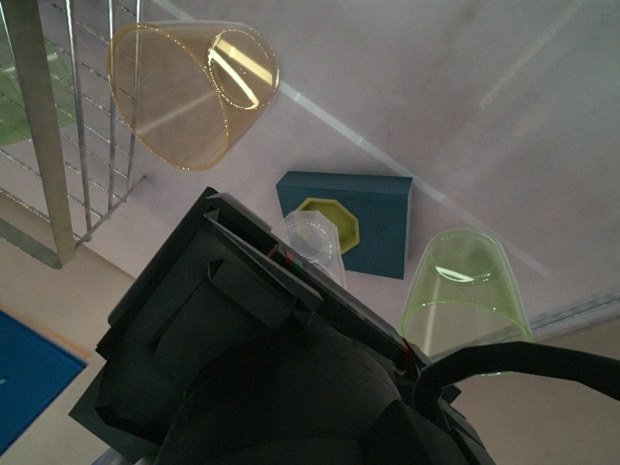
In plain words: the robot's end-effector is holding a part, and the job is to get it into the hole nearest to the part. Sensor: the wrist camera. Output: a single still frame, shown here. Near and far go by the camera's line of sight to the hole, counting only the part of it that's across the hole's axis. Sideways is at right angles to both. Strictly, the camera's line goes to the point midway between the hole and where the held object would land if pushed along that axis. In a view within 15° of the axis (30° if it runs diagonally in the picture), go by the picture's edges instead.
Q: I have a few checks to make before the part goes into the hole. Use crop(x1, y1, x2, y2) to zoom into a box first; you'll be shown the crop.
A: crop(270, 180, 400, 310)
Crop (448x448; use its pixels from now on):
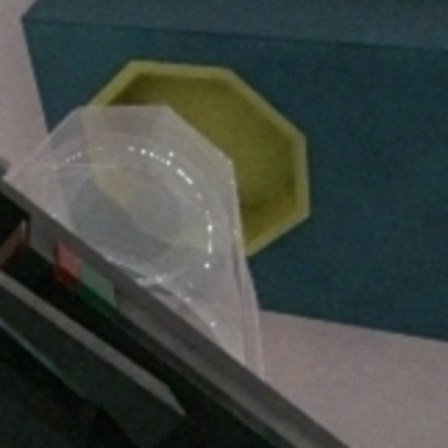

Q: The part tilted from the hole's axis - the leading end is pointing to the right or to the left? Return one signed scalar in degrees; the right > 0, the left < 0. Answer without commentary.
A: -6

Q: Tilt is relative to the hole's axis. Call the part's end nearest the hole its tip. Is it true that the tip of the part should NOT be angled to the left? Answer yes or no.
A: yes

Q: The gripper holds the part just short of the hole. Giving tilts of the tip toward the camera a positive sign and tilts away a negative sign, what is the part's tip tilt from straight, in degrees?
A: -19°

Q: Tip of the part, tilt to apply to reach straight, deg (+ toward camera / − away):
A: 19°

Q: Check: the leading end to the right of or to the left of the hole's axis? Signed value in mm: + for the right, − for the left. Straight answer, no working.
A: -8

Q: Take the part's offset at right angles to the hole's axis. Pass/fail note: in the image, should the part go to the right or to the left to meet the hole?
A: To the right

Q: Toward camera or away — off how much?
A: 6 mm toward the camera.

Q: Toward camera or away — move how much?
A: 6 mm away from the camera.

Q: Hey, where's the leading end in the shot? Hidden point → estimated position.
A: (131, 201)

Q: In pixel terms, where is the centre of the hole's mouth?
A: (193, 163)

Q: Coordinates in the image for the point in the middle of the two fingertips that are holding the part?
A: (64, 370)

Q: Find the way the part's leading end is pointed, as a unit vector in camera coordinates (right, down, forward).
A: [0.15, -0.43, 0.89]

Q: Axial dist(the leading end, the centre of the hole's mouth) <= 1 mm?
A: No

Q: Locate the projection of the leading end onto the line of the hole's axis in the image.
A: (153, 235)

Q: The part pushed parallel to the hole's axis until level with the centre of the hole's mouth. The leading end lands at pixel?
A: (173, 130)

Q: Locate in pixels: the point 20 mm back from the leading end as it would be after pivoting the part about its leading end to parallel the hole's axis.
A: (94, 264)

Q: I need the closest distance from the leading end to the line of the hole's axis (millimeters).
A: 10 mm
